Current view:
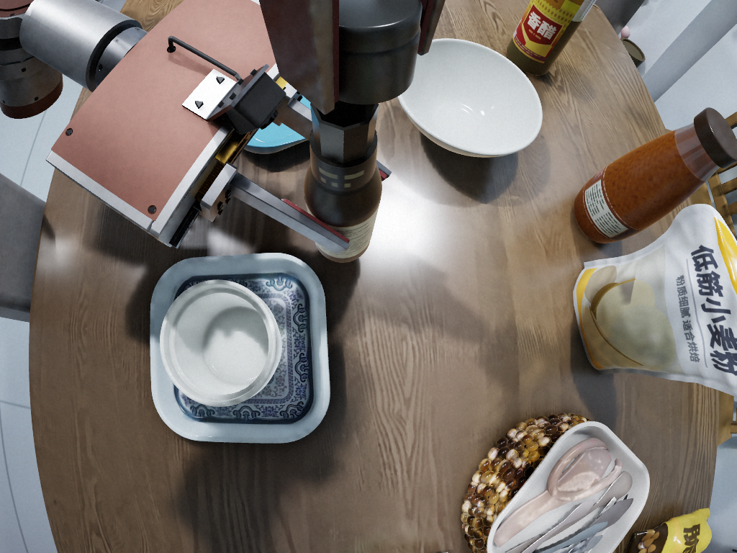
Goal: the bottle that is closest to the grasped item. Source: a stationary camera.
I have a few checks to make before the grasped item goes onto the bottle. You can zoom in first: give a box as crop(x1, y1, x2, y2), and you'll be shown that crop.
crop(260, 0, 480, 220)
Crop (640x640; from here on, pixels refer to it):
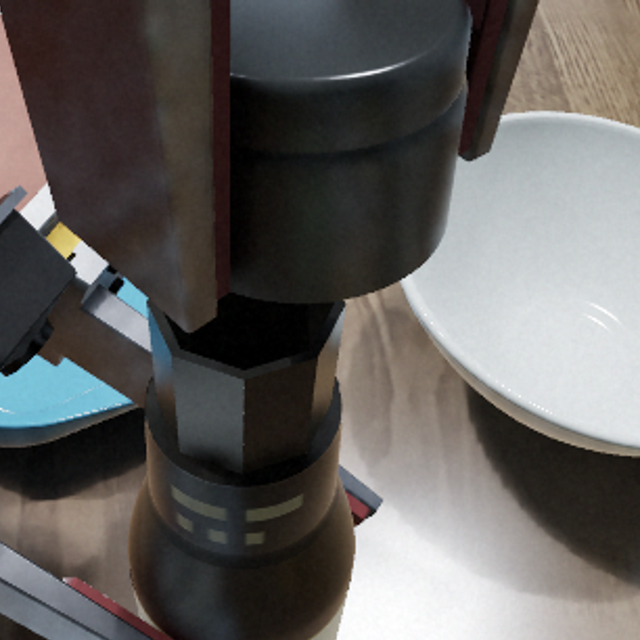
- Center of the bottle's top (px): (246, 301)
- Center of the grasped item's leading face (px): (303, 201)
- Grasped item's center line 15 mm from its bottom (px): (303, 94)
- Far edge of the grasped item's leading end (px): (307, 117)
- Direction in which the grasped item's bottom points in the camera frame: [-0.01, 0.26, 0.97]
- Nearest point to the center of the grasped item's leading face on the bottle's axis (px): (250, 164)
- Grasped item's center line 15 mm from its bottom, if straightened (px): (313, 99)
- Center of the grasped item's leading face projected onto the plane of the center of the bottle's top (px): (291, 337)
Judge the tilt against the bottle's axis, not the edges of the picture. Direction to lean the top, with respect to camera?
Toward the camera.
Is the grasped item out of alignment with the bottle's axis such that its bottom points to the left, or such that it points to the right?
Right
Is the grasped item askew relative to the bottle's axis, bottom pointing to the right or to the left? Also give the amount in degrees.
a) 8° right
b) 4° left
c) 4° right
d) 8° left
c
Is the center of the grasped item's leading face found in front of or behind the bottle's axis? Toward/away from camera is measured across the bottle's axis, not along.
In front
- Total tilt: 5°
